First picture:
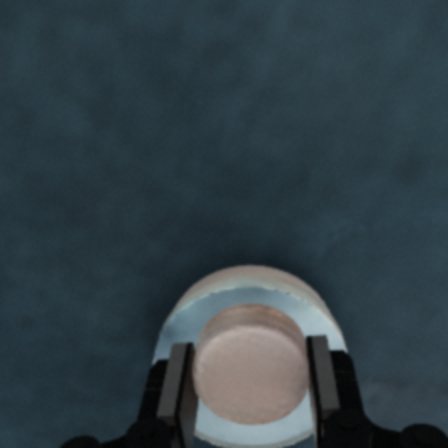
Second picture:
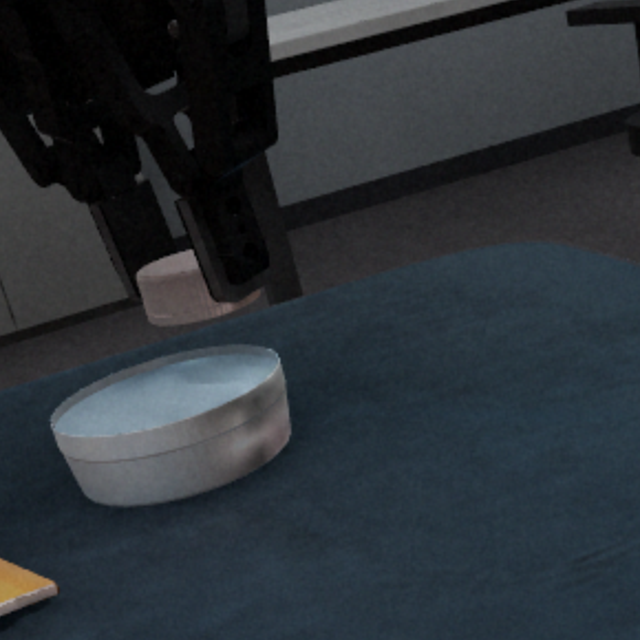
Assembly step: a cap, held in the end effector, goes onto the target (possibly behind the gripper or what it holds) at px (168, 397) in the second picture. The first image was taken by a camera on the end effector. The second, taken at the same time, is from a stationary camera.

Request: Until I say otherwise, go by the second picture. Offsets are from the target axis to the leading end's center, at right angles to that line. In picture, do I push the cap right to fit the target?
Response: No

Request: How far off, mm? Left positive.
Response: -20.3 mm

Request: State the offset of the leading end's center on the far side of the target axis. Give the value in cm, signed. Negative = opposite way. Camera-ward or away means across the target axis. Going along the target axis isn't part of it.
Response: 1.14

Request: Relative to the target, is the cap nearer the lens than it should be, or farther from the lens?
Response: Farther
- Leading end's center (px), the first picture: [251, 352]
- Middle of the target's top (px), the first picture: [250, 369]
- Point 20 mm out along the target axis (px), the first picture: [249, 399]
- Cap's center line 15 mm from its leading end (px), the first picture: [250, 375]
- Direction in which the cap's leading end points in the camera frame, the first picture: [0.08, -0.42, 0.91]
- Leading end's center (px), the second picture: [205, 306]
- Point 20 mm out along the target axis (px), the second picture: [151, 341]
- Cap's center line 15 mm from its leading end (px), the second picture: [193, 264]
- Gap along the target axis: 2.38 cm
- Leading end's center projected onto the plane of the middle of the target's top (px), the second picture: [224, 371]
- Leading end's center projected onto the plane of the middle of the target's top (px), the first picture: [252, 319]

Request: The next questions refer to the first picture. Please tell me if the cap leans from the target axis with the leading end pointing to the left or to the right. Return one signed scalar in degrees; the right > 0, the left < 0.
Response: 1

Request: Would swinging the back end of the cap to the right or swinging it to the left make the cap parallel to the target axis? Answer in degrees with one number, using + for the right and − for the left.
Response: 1
